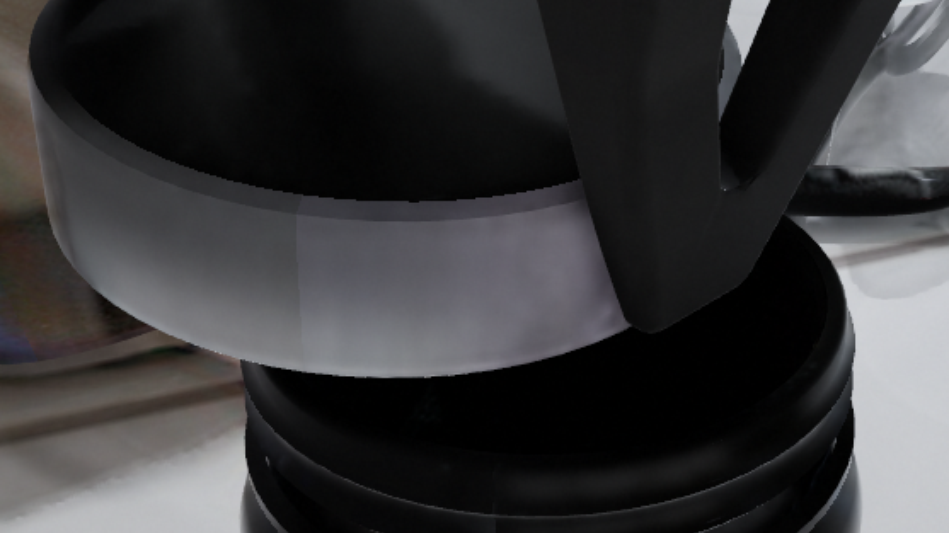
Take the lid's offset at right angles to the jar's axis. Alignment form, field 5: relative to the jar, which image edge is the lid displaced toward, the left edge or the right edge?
Left edge
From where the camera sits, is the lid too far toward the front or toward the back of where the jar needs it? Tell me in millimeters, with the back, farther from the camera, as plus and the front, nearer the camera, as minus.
+11 mm
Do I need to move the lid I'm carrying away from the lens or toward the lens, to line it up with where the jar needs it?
I need to move it toward the lens.
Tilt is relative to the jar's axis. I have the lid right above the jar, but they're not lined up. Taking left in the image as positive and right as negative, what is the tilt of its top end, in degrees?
-3°
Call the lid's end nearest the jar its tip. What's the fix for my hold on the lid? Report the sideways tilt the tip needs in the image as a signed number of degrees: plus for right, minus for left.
3°
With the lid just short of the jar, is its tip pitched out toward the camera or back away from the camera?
Back away from the camera
